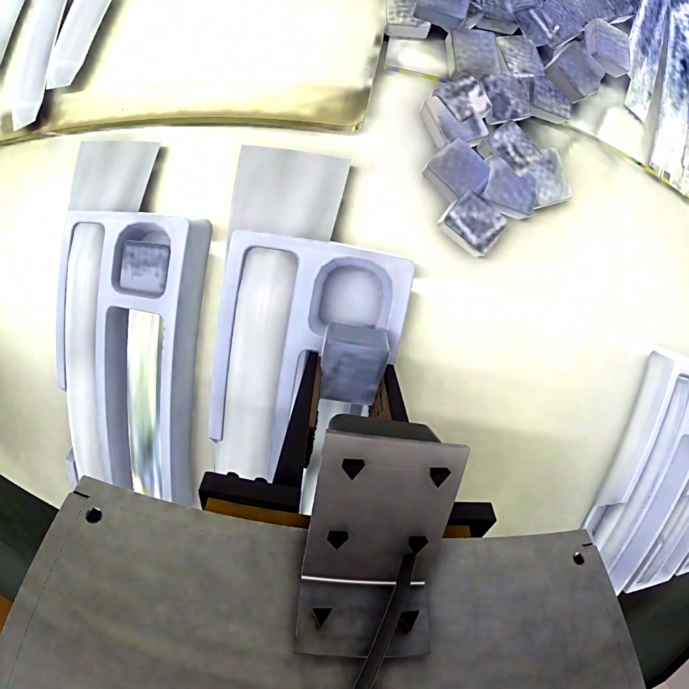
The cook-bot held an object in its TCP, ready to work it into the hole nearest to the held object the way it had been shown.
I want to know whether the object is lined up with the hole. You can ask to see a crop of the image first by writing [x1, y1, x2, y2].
[210, 260, 490, 540]
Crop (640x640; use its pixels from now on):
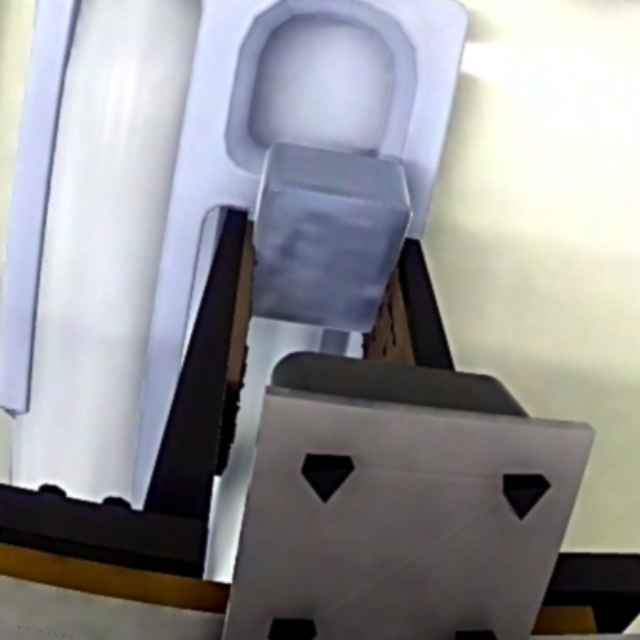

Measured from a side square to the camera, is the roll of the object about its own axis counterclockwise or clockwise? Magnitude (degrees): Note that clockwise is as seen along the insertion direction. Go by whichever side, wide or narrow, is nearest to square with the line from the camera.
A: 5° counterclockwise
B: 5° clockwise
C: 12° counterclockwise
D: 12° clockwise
D

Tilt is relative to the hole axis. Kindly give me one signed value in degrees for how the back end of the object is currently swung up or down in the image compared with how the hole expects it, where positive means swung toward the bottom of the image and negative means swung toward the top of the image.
+20°

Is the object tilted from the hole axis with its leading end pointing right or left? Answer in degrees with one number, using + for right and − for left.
0

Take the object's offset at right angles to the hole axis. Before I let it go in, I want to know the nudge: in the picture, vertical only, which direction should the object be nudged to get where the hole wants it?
Up

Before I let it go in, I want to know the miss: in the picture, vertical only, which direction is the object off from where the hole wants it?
Down
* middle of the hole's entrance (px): (322, 101)
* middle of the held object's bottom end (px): (322, 215)
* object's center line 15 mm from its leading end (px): (323, 258)
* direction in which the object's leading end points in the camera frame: [0.01, -0.53, 0.85]

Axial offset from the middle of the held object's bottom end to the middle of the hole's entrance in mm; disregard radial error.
Unclear when looking along the axis: probably 0 to 12 mm. A side view would help.
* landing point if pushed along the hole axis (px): (322, 207)
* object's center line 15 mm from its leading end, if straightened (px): (323, 232)
